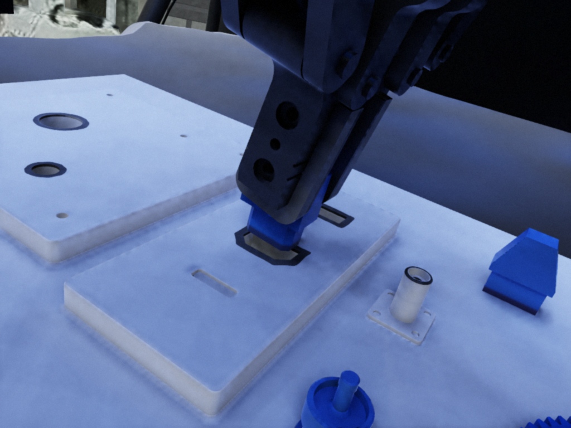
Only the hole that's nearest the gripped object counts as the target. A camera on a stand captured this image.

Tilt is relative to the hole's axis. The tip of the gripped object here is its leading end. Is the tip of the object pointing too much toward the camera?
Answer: No
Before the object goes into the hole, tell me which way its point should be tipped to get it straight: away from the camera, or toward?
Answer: Toward
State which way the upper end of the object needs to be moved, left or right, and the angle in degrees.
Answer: Left, 4 degrees
